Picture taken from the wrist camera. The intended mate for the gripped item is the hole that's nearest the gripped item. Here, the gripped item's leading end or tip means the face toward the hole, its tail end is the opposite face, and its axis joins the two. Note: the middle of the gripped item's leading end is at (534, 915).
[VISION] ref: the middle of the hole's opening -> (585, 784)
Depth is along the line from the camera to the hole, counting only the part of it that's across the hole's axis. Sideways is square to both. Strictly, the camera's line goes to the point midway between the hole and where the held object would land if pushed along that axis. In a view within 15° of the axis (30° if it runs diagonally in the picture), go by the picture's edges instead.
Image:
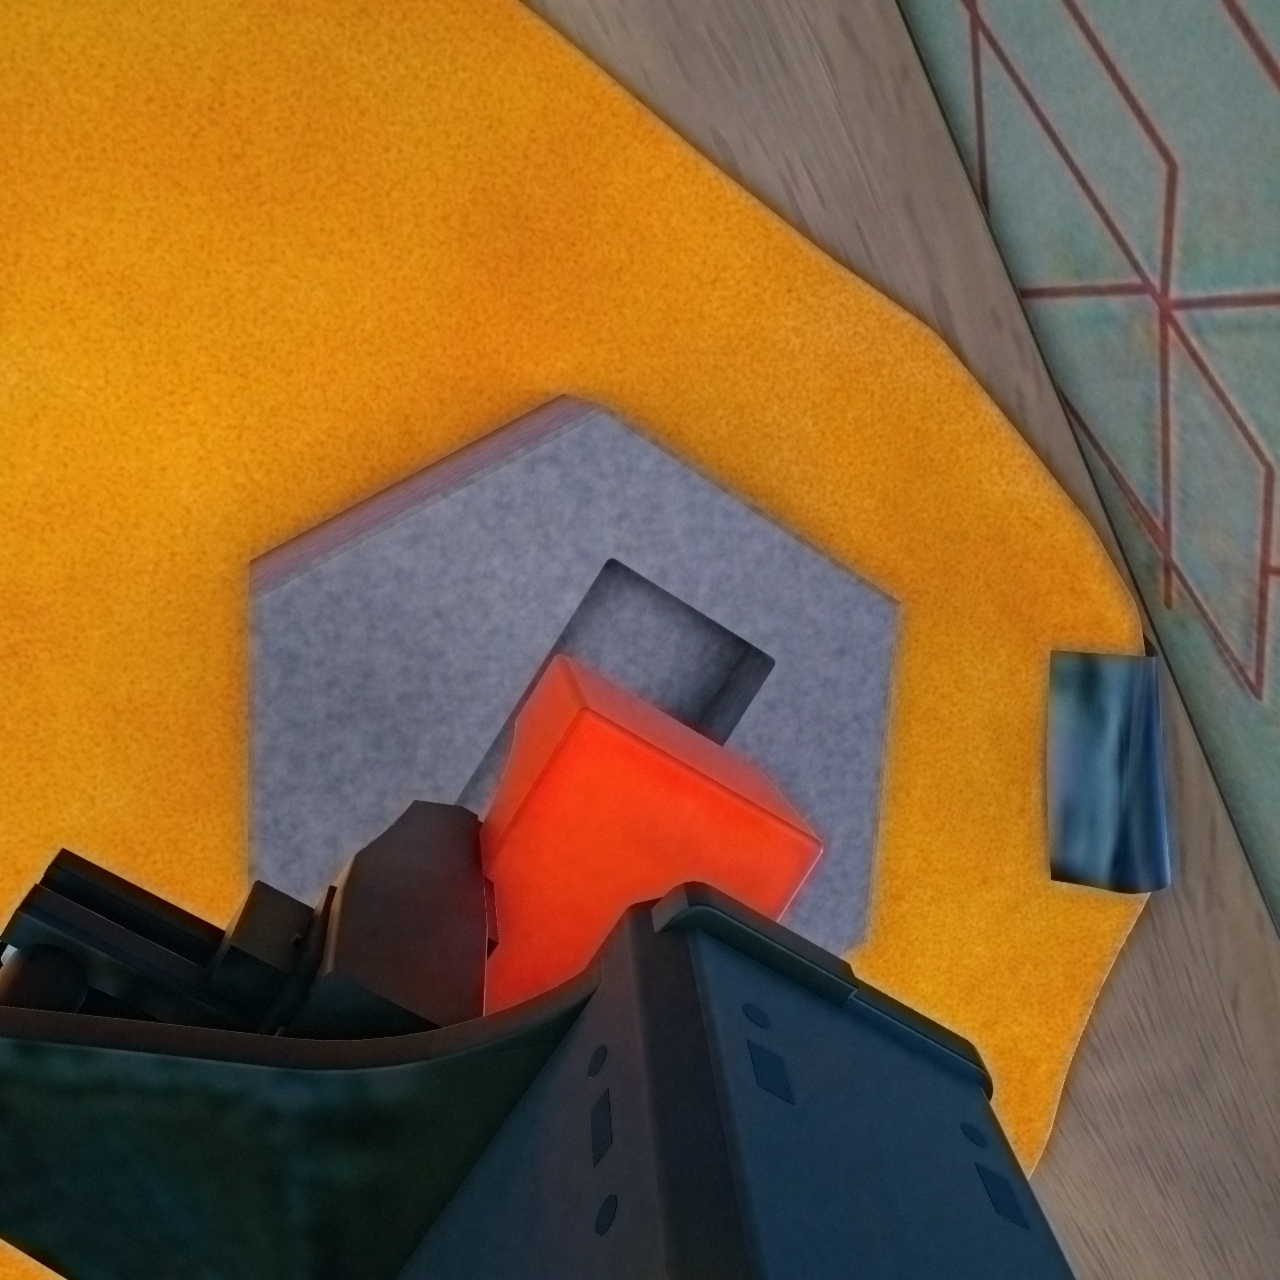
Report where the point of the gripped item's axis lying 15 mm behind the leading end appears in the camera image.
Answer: (544, 965)

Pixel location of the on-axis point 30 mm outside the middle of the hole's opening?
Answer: (637, 860)

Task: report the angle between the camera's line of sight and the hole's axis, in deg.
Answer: 22

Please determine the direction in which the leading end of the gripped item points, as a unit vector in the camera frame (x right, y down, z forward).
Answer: [-0.14, -0.18, 0.97]

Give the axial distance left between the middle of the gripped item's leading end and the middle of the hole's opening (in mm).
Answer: 32

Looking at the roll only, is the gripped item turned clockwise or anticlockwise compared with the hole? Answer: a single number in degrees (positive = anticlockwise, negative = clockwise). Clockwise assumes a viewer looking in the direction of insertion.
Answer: 1

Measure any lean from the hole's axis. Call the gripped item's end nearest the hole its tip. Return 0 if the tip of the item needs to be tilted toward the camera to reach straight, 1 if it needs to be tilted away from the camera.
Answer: 0
